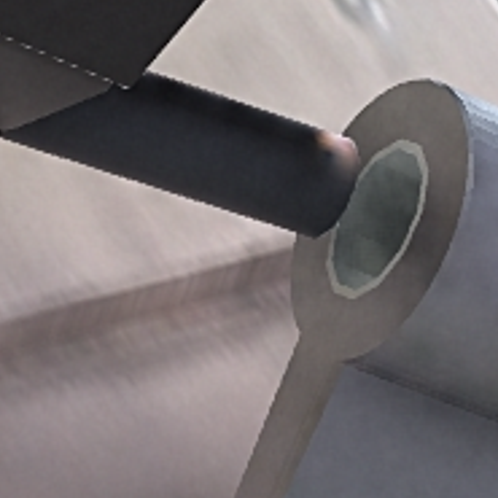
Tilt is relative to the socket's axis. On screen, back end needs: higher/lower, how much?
Higher, 4°

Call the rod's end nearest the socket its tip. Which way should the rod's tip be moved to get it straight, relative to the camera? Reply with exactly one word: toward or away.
away

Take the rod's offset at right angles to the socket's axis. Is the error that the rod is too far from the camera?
Yes

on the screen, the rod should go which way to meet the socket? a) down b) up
a

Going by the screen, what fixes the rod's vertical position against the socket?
Bring it lower

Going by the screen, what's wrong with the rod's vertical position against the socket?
It's high
